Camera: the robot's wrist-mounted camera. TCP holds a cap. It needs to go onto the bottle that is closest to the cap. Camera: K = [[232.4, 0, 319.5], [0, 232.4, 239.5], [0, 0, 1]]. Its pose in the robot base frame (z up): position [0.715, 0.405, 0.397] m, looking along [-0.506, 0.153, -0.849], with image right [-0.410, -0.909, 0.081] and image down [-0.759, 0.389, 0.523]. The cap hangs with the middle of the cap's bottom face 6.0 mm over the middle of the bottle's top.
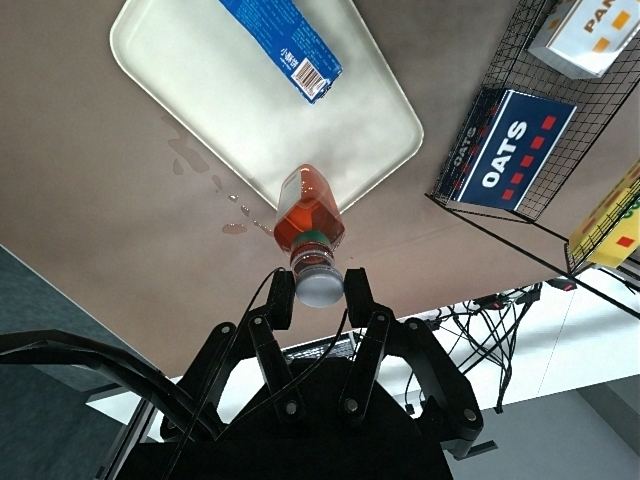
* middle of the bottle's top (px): (313, 279)
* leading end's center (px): (319, 282)
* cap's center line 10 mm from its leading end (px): (319, 291)
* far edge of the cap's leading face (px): (321, 298)
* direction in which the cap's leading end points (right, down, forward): [-0.01, -0.58, 0.81]
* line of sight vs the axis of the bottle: 41 degrees
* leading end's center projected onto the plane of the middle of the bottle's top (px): (319, 277)
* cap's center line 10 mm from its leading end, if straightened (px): (320, 290)
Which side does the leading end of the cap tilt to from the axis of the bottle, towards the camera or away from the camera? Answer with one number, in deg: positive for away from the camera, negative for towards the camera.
-4
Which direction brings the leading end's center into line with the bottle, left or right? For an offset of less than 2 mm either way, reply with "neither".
left
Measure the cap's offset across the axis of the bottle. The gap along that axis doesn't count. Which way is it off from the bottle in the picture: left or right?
Right
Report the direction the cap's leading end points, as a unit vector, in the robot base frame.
[0.03, -0.09, -1.00]
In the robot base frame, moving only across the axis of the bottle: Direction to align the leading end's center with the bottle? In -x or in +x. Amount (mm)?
0.0 mm
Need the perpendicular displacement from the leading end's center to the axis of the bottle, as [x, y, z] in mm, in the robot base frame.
[0.0, 5.0, 0.0]
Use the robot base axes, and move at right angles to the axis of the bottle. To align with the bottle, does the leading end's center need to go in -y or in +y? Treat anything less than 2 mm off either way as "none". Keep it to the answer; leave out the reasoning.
+y
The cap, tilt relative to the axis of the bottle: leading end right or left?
right
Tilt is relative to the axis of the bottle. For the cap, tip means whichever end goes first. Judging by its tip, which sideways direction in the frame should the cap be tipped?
Left
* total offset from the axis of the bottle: 5.0 mm
